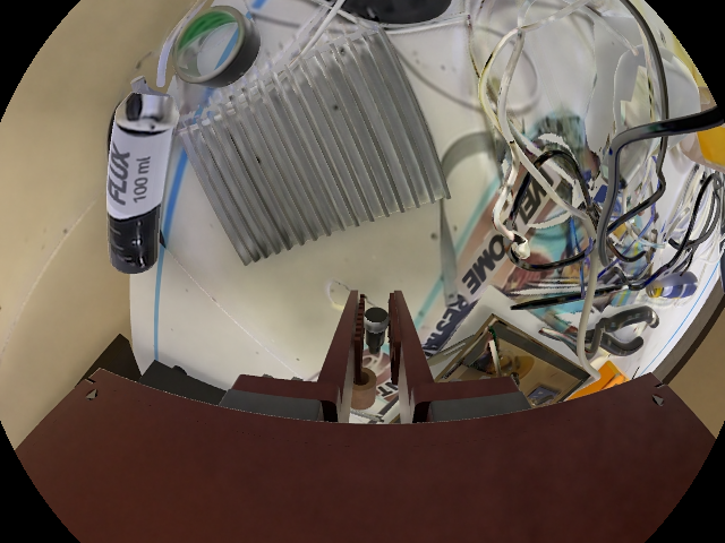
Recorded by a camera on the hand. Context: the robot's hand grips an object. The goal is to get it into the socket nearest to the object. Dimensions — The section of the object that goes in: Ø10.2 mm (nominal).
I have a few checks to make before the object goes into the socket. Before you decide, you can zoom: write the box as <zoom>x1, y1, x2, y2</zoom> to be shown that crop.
<zoom>310, 270, 460, 420</zoom>
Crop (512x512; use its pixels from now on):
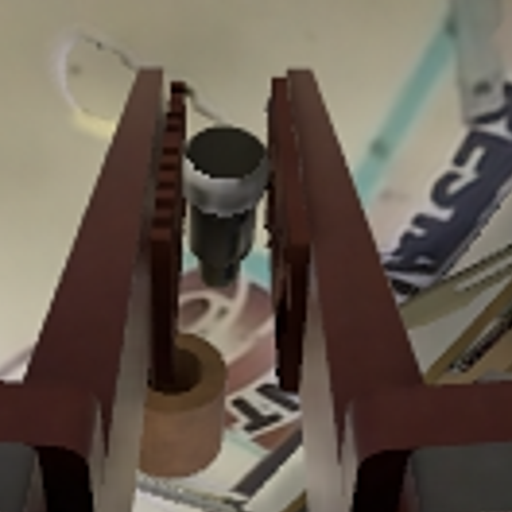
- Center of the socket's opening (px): (171,370)
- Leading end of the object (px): (218,271)
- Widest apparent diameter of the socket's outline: 65 px
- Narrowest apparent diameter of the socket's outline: 48 px
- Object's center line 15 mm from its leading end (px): (222,211)
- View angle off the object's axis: 37°
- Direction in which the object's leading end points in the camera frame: [0.00, 0.80, 0.60]
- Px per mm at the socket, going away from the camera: 3.9
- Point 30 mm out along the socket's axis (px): (172,255)
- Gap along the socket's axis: 34.1 mm
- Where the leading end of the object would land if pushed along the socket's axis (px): (212,403)
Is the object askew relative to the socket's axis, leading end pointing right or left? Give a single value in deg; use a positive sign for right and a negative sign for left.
0
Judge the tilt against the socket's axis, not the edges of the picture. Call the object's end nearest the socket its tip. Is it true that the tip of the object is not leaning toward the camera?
Yes
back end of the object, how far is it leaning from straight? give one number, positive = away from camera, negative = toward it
-10°
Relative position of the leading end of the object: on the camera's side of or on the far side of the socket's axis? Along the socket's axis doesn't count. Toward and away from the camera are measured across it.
Camera's side
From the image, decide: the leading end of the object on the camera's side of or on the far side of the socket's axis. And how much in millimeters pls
8.0 mm to the camera's side
